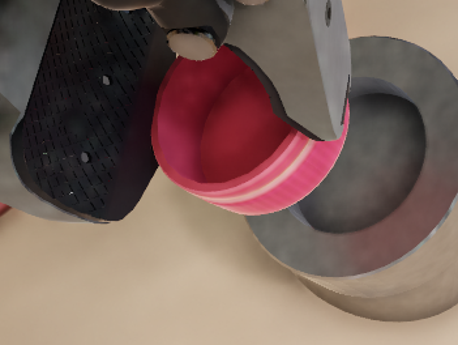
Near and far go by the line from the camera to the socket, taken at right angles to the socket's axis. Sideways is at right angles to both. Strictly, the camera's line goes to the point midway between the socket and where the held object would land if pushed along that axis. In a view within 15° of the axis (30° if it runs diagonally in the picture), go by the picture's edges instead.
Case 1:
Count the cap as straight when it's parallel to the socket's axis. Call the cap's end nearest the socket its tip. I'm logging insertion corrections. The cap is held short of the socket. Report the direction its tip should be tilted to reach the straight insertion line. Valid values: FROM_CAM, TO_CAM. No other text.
FROM_CAM
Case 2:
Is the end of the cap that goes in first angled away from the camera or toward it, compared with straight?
toward
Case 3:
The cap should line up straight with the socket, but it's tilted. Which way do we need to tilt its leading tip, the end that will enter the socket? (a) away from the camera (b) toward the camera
a
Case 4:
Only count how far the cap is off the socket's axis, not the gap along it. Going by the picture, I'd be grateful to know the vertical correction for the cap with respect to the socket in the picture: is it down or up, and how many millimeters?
Up, 7.0 mm
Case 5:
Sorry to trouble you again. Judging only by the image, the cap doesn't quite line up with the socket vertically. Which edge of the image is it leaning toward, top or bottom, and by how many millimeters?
Bottom, 7.0 mm
